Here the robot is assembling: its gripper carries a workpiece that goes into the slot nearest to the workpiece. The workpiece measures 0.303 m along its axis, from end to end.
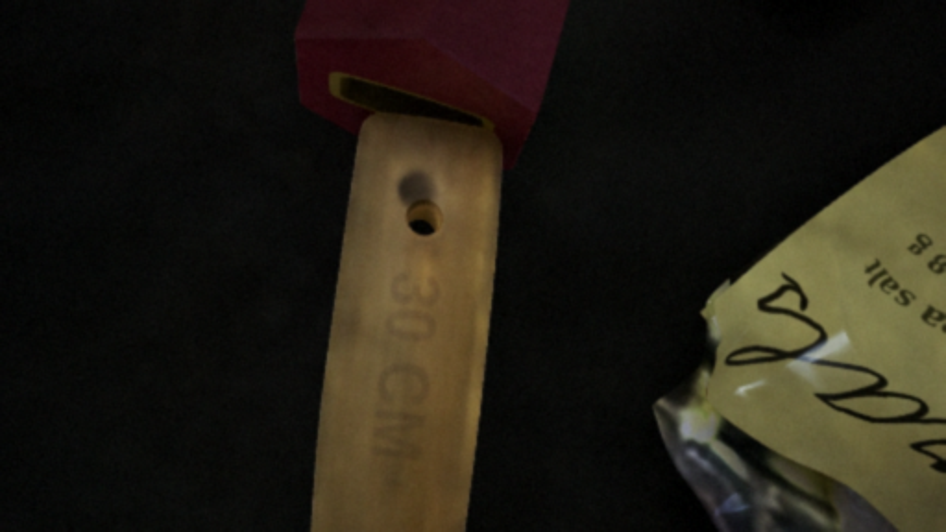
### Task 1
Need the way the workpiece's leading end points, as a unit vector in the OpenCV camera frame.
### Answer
[0.10, -0.94, 0.32]
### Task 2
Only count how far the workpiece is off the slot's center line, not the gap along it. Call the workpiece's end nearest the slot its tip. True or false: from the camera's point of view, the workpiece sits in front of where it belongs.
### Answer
False
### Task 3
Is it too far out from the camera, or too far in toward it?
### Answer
Too far out from the camera, 1.2 mm.
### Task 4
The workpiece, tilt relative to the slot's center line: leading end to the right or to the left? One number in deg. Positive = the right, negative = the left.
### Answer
-10
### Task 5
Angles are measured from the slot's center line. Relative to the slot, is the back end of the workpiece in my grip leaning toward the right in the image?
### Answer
Yes
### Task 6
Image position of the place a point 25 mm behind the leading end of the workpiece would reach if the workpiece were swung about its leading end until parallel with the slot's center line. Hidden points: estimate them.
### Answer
(391,252)
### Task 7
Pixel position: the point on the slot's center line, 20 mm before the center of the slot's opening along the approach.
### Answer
(377,209)
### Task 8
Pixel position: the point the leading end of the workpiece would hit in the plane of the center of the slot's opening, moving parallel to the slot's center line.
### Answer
(434,119)
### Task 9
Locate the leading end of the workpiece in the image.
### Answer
(432,126)
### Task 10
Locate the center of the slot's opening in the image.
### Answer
(410,108)
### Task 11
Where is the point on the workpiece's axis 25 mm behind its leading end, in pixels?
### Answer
(416,257)
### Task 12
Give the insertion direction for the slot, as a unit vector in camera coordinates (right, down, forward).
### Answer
[0.26, -0.91, 0.32]
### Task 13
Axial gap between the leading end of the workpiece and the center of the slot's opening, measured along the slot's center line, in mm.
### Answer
1.3 mm
